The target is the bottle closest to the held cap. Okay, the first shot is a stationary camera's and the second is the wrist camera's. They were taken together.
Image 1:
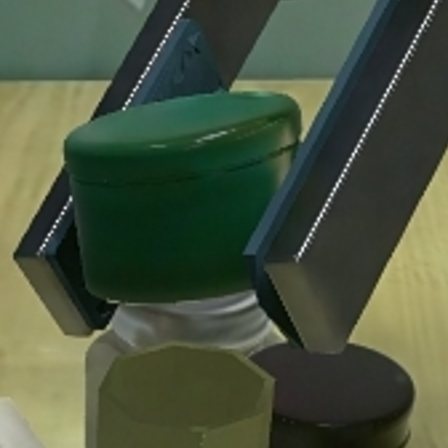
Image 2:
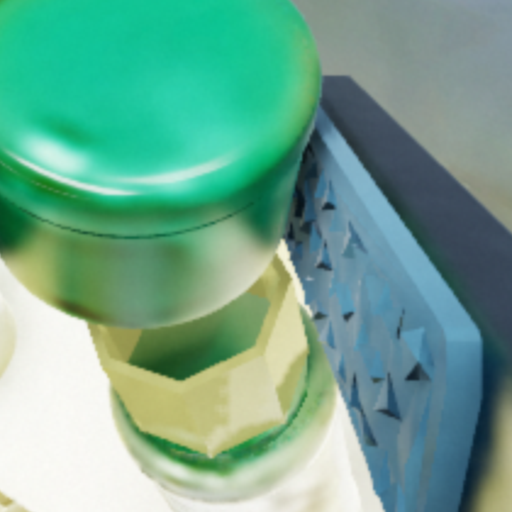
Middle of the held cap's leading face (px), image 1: (196, 270)
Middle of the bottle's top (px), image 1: (187, 384)
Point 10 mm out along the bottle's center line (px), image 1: (190, 328)
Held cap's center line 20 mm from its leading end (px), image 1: (181, 137)
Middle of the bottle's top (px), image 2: (180, 288)
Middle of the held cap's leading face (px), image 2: (136, 192)
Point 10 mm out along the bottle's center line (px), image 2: (162, 245)
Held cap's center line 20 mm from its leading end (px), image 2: (133, 70)
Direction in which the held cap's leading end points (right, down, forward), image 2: [0.03, 0.65, 0.76]
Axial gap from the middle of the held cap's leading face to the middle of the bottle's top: 20.3 mm
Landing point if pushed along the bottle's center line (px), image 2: (176, 286)
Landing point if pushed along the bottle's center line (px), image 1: (188, 386)
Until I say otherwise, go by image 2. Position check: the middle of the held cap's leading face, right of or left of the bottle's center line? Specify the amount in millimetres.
Left, 0.4 mm
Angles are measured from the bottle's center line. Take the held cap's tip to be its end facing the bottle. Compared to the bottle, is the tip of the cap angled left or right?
Left.
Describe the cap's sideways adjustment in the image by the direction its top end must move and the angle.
Left, 12°
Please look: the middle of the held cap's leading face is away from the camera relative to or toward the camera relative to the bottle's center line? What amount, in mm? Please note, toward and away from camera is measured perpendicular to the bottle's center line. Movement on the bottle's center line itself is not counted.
Away, 0.5 mm
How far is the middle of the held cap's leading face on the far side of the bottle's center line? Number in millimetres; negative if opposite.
0.5
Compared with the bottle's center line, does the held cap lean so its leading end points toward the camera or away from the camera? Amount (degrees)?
Away, 8 degrees
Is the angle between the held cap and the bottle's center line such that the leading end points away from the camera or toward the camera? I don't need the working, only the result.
Away
